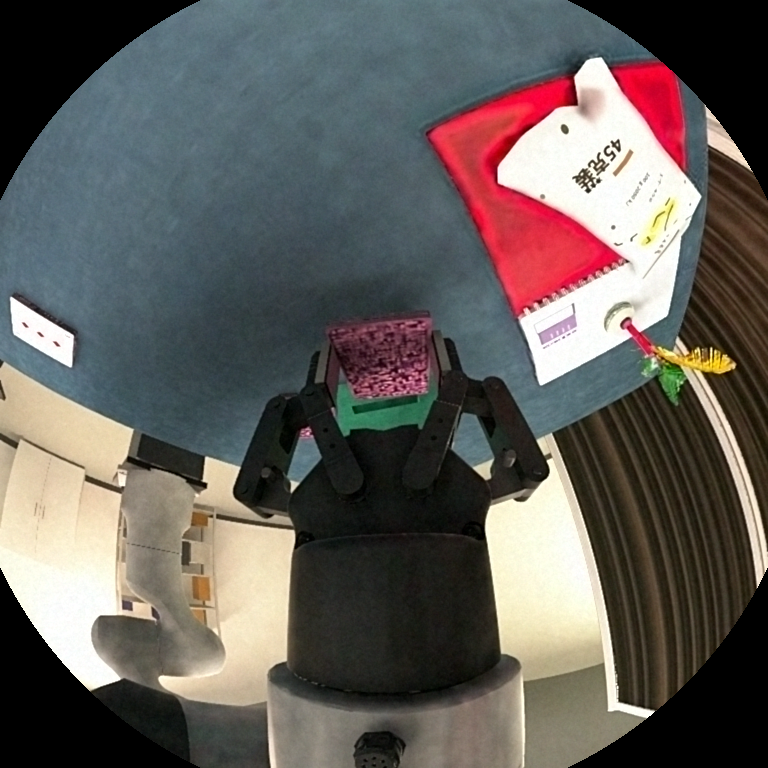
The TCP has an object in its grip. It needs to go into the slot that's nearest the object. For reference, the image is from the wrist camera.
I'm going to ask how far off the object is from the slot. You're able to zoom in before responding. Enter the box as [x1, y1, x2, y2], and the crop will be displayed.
[230, 270, 470, 510]
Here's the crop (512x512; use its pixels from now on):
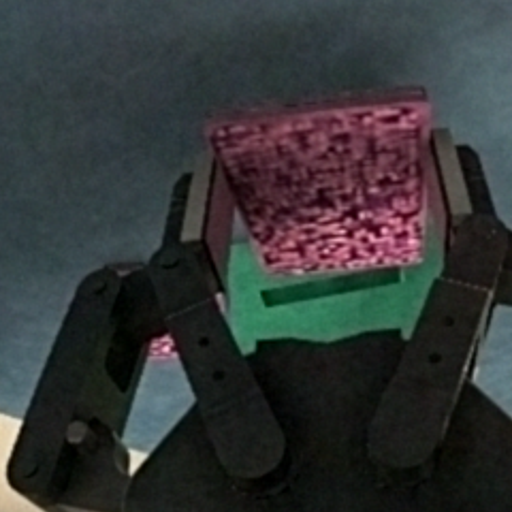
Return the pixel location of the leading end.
(343, 262)
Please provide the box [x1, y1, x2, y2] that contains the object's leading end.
[267, 248, 421, 277]
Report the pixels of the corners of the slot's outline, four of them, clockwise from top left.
(258, 291), (400, 264), (405, 281), (260, 308)
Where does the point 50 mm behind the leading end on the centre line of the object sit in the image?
(330, 189)
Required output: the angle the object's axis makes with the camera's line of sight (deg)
27 degrees
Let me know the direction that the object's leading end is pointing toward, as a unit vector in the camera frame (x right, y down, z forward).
[0.10, 0.48, 0.87]
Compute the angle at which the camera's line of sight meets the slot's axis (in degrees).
31 degrees
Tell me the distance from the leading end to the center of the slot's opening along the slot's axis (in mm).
32 mm
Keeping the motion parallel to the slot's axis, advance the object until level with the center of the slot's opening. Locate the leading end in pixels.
(350, 304)
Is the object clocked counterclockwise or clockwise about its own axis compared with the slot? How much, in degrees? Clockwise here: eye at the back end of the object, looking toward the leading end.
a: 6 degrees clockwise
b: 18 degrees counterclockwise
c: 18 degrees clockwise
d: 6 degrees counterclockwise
a
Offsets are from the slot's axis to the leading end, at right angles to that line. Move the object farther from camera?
Yes
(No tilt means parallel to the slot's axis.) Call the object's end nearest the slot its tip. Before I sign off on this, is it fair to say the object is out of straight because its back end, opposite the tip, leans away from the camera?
No
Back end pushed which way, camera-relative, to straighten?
Away from the camera.
